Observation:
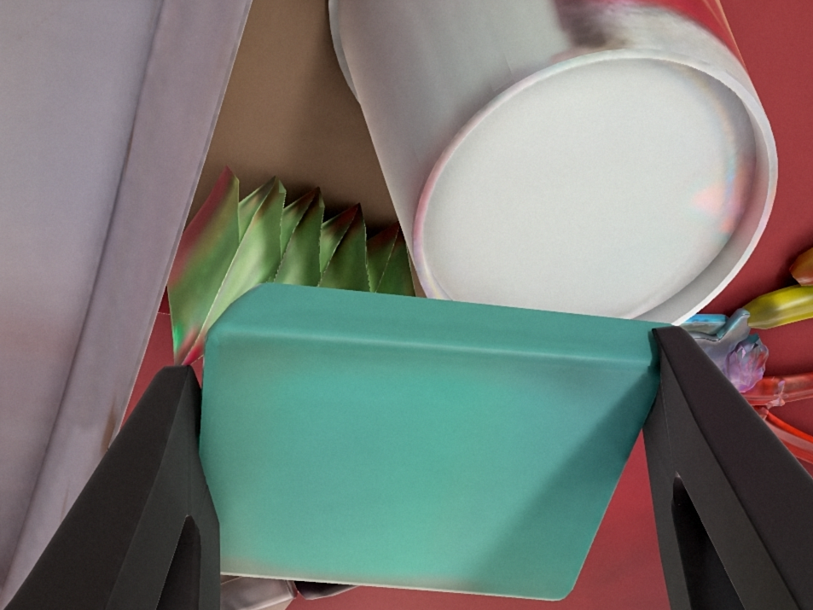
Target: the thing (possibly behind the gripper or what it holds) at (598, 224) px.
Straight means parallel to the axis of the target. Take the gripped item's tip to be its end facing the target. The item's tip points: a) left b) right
b
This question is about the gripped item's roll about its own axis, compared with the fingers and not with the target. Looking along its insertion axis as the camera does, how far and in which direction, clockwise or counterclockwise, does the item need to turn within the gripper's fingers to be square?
It needs to turn 13° counterclockwise in the fingers.
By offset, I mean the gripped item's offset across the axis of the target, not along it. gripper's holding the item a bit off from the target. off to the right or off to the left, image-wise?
to the left
